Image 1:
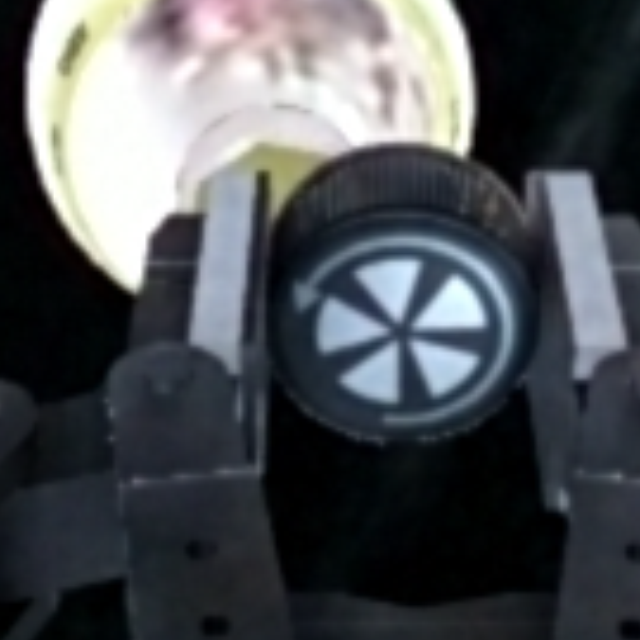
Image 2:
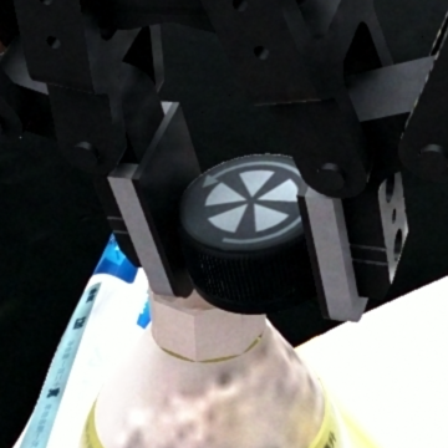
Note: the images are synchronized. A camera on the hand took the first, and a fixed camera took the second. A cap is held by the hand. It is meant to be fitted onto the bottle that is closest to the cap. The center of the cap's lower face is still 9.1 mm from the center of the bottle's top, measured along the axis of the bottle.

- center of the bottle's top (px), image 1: (277, 230)
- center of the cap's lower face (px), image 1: (399, 261)
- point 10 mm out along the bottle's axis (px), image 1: (282, 258)
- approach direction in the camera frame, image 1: [-0.10, -0.39, 0.92]
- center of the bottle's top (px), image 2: (205, 278)
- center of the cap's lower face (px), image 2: (264, 259)
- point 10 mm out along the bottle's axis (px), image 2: (204, 240)
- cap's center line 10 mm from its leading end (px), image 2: (256, 223)
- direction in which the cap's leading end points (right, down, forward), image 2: [0.20, 0.75, 0.63]
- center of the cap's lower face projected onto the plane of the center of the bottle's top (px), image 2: (265, 294)
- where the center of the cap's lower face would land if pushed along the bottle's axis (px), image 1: (390, 235)
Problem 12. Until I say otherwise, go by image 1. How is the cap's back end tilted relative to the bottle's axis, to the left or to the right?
left
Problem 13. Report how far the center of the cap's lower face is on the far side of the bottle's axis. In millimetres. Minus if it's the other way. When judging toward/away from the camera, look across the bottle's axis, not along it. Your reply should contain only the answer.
4.7
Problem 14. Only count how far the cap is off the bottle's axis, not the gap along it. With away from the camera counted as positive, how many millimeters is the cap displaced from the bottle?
4.7 mm
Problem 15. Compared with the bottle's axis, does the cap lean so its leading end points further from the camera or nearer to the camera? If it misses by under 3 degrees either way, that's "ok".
nearer
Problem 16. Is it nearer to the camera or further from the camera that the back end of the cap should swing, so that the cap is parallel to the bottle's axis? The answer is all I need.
nearer
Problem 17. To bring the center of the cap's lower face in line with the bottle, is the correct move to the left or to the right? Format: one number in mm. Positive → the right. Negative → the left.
-13.1
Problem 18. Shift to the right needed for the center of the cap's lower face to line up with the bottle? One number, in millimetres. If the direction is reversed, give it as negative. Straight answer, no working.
-13.1
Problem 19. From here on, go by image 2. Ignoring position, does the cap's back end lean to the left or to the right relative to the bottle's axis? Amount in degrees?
9 degrees left
